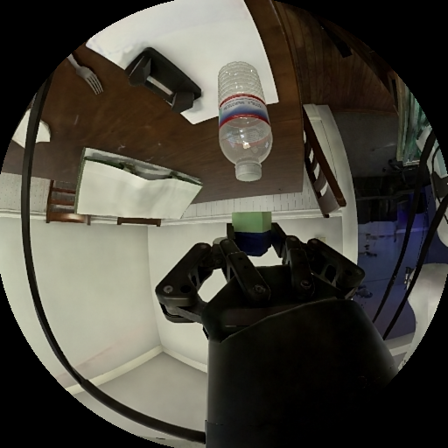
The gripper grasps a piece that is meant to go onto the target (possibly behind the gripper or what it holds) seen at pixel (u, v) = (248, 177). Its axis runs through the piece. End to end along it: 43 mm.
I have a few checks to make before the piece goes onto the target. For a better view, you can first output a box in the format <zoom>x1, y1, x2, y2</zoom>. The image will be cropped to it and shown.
<zoom>180, 140, 310, 270</zoom>
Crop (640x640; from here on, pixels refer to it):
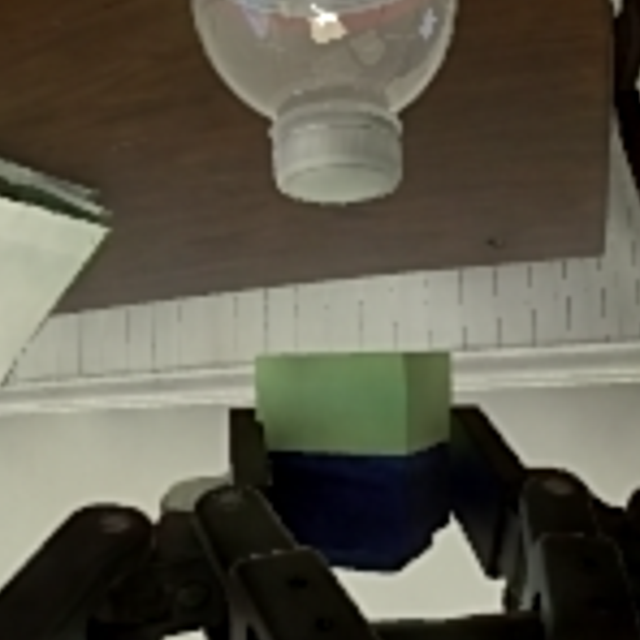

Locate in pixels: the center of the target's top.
(339, 185)

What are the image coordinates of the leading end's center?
(357, 352)

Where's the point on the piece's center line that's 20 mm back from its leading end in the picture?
(359, 447)

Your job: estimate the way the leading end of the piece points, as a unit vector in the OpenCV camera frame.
[-0.03, -1.00, -0.07]

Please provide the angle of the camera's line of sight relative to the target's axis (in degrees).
70

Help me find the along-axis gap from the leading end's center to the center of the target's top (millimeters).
37.4

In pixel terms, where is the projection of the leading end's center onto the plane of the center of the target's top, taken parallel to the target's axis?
(348, 184)

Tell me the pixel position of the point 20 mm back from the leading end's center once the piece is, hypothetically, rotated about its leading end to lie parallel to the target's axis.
(361, 448)

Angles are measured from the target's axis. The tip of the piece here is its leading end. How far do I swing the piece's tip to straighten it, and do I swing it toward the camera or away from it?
7°, away from the camera

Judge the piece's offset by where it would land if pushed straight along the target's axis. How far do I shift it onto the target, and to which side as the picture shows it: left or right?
2.1 mm to the left

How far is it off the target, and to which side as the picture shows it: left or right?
2.1 mm to the right

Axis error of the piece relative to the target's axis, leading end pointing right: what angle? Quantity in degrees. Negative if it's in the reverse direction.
1

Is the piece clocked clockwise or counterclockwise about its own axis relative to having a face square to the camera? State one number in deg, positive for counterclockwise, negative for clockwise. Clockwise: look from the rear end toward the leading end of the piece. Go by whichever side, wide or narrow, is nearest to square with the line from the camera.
23

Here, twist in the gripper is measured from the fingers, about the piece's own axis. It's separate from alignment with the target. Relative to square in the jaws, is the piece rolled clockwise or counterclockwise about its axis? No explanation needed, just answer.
counterclockwise

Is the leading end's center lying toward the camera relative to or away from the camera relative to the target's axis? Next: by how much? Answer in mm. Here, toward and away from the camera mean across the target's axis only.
Unclear from this view: probably between 11.0 mm toward and 1.0 mm away. A closer look or another angle would help.
